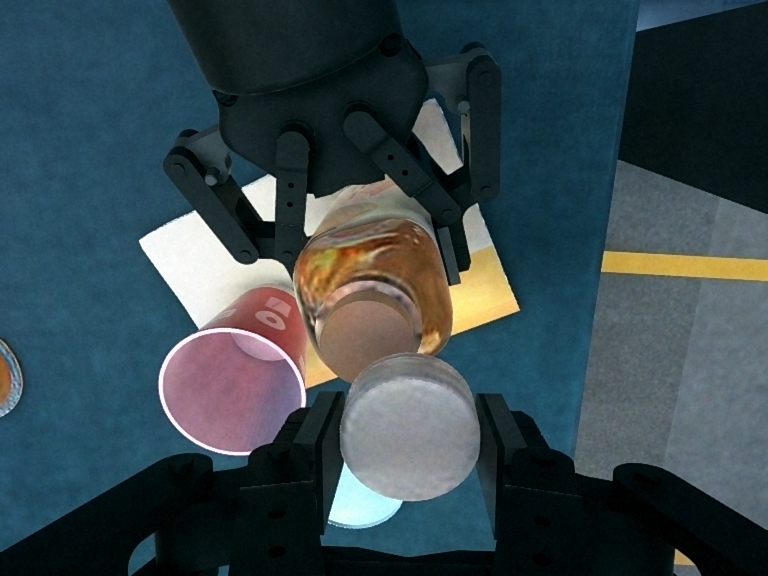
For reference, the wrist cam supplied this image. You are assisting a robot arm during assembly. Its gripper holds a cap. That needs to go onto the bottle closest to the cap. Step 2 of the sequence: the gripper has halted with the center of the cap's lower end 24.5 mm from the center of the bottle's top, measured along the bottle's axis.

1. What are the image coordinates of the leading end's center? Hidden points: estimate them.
[409, 411]
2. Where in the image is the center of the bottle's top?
[366, 345]
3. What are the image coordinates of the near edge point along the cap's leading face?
[416, 352]
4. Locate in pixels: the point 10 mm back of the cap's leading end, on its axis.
[409, 429]
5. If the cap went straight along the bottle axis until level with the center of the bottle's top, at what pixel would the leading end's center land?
[410, 370]
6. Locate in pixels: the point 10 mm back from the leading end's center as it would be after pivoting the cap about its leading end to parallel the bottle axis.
[409, 431]
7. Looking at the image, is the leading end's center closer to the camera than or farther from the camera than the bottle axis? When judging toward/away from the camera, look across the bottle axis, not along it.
farther
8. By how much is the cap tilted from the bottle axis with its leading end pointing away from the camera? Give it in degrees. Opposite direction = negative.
4.0
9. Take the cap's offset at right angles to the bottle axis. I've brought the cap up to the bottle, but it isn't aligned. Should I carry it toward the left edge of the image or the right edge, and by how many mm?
The left edge, 15.5 mm
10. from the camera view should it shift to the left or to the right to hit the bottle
to the left
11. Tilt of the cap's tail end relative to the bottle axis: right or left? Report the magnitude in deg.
0.4° left
